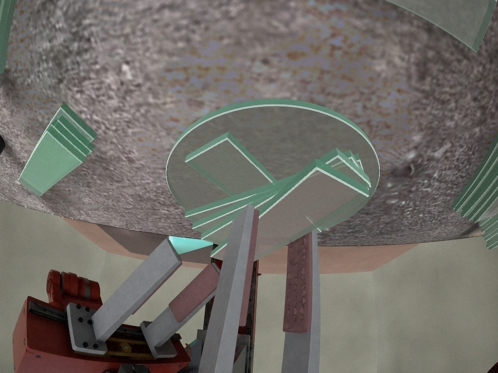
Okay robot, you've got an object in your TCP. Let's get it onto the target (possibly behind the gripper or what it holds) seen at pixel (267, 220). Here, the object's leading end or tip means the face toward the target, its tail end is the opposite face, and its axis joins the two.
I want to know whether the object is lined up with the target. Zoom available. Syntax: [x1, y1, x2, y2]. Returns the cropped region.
[170, 80, 450, 360]
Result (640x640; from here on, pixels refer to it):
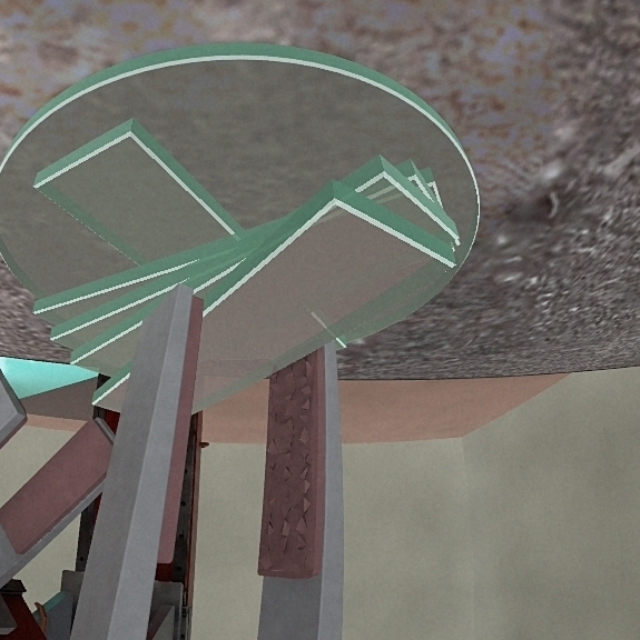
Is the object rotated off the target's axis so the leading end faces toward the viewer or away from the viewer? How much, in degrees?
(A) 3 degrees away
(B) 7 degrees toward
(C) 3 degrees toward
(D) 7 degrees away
A
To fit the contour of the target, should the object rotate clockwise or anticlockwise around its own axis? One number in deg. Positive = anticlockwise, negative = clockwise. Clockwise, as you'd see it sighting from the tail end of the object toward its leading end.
-11
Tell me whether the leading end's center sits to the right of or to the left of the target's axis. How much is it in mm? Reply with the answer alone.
0 mm
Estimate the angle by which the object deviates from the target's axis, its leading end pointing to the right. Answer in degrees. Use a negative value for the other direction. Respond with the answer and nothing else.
+4
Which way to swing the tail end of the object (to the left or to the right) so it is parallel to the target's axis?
right
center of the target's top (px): (222, 320)
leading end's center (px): (220, 346)
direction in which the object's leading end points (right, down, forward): [0.13, -0.79, 0.61]
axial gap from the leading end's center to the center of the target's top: 7 mm
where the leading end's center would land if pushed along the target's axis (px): (221, 320)
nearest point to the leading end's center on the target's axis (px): (222, 346)
